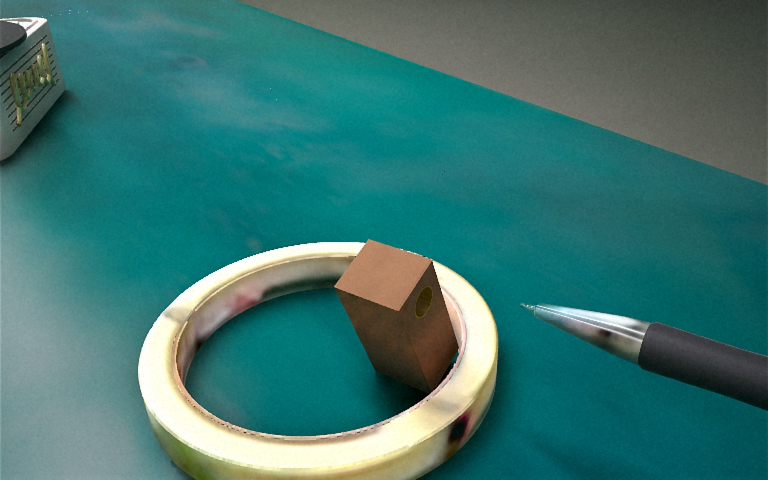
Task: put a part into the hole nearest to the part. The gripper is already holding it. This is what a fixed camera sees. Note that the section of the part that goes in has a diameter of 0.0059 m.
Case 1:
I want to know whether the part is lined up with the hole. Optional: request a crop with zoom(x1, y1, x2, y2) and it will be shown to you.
zoom(300, 90, 660, 450)
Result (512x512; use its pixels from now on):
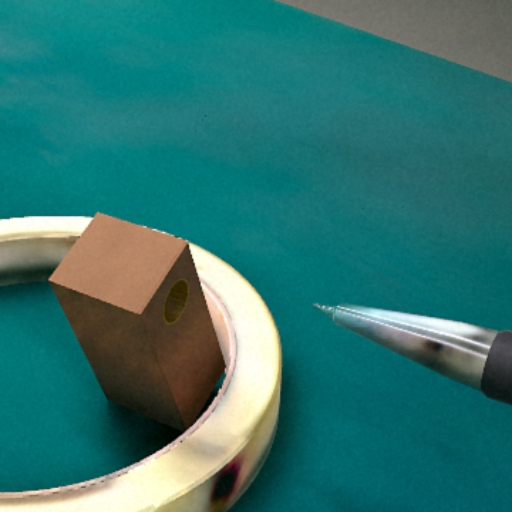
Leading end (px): (313, 305)
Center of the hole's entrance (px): (176, 301)
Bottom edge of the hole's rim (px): (168, 322)
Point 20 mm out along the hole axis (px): (285, 340)
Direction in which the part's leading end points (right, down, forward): [-0.82, -0.25, 0.51]
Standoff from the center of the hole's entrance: 24.3 mm
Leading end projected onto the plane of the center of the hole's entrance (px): (174, 258)

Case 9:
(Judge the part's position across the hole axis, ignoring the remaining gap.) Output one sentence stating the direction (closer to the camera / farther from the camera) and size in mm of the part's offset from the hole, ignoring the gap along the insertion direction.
The part is 5.9 mm closer to the camera.

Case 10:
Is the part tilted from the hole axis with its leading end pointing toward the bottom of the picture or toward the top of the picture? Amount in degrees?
1° down
